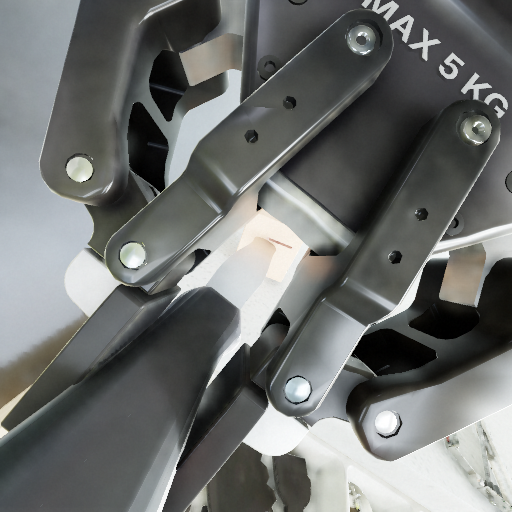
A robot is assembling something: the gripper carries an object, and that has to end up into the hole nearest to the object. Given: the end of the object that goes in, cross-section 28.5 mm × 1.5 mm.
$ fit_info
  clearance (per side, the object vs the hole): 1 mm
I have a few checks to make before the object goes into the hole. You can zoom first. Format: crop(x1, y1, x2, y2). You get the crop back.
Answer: crop(200, 200, 320, 320)
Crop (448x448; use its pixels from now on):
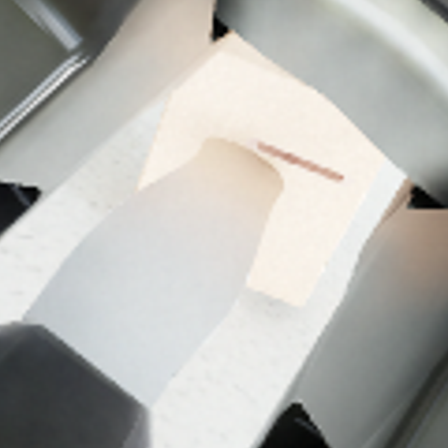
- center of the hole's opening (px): [299, 162]
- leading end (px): [252, 153]
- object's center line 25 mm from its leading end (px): [241, 169]
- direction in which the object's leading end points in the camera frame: [0.19, -0.26, 0.95]

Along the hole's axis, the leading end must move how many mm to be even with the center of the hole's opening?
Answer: Hard to tell from this far: probably 0 to 21 mm. A closer look would help.
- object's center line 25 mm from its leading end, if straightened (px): [242, 189]
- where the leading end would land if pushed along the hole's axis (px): [253, 151]

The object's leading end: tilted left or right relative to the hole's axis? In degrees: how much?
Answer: 3° right

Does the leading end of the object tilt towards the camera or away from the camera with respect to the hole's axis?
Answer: away

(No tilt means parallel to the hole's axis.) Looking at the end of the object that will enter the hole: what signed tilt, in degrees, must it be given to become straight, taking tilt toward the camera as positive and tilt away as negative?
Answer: 14°

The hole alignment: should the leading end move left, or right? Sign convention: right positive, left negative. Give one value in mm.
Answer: 15.6

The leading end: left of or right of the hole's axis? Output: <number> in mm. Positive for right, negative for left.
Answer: -15.6

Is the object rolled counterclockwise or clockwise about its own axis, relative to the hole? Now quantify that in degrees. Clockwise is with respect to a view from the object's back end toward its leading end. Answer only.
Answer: 8° clockwise
